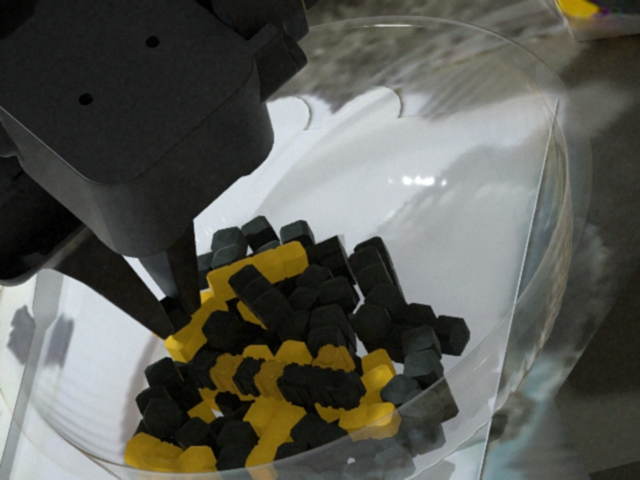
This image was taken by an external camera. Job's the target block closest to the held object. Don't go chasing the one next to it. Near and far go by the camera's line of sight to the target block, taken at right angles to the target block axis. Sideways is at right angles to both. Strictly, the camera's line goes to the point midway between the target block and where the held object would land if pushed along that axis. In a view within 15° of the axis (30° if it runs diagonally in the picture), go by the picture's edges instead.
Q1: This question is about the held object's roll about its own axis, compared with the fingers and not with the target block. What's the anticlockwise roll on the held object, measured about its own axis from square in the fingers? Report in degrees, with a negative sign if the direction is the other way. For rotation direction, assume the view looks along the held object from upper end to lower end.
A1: -13
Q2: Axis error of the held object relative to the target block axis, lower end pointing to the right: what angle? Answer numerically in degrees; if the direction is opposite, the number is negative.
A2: 2
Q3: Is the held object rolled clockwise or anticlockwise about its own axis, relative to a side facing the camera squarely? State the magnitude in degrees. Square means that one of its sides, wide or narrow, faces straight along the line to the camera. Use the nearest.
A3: anticlockwise, 2°
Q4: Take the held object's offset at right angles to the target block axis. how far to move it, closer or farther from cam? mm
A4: farther, 2.4 mm
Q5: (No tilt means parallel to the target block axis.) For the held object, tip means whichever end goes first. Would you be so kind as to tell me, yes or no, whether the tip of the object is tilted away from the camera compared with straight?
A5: No
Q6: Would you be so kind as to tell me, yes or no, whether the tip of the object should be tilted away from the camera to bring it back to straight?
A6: Yes
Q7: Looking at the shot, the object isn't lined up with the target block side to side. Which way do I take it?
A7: Right
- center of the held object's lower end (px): [176, 322]
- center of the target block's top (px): [191, 318]
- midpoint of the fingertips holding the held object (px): [174, 315]
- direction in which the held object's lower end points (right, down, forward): [0.45, 0.72, 0.53]
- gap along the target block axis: 3.3 mm
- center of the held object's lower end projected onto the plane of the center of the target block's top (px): [181, 330]
